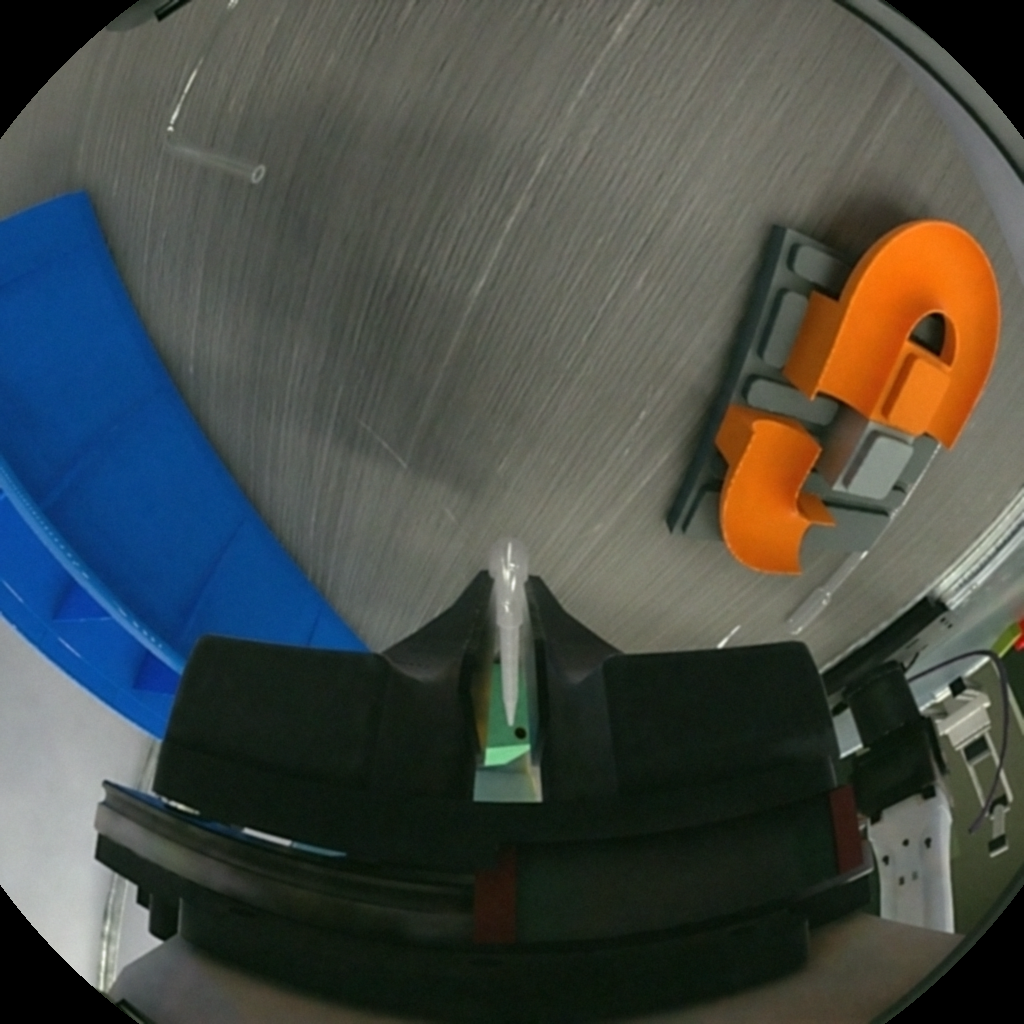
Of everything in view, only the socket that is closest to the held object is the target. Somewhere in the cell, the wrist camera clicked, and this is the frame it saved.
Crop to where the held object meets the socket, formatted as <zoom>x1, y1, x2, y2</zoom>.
<zoom>470, 660, 570, 760</zoom>
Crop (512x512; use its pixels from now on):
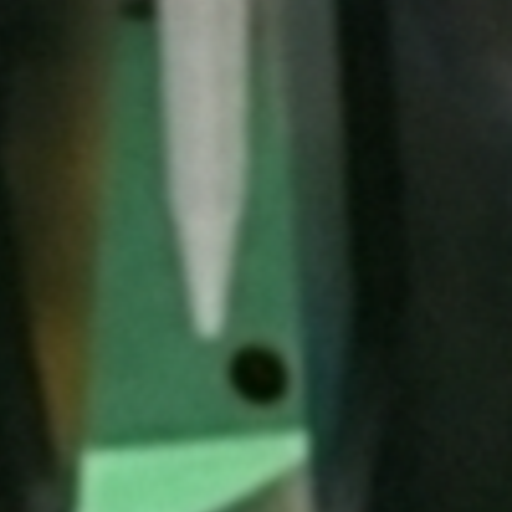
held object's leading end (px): [208, 325]
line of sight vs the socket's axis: 31°
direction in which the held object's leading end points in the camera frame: [0.00, 0.73, 0.68]
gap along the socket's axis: 2.4 mm
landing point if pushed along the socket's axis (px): [199, 332]

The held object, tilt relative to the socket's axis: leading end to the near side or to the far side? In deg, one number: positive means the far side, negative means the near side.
19

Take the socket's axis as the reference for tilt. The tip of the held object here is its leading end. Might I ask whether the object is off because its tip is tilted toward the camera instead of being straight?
No

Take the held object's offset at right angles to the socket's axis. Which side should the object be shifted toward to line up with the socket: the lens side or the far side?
the far side

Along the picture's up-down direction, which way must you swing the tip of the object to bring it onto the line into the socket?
Upward

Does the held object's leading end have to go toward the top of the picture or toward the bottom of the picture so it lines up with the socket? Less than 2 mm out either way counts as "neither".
down

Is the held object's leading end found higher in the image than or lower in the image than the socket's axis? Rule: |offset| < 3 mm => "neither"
higher
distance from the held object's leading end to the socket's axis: 8.6 mm
